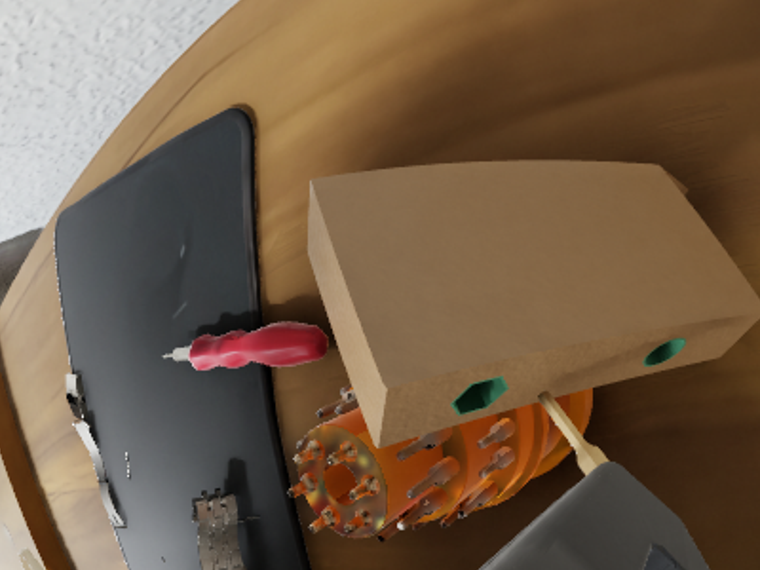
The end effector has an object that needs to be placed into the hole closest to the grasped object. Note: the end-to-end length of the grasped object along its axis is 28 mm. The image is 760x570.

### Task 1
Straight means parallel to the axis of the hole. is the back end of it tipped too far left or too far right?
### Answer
right

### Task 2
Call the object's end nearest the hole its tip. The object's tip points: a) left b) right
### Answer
a

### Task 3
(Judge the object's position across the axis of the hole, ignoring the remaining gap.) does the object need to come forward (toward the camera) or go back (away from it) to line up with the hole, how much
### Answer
forward, 6.7 mm

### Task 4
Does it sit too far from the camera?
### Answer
Yes.

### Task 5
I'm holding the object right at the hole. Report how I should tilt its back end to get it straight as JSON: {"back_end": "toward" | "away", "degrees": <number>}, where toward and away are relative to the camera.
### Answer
{"back_end": "toward", "degrees": 9}

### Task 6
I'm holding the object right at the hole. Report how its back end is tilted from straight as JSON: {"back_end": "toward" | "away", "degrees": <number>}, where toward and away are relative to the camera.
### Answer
{"back_end": "away", "degrees": 9}
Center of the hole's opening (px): [479, 396]
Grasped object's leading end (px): [540, 392]
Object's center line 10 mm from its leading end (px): [583, 450]

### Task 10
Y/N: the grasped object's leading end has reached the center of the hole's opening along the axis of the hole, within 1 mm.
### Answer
Yes
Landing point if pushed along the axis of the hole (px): [539, 389]
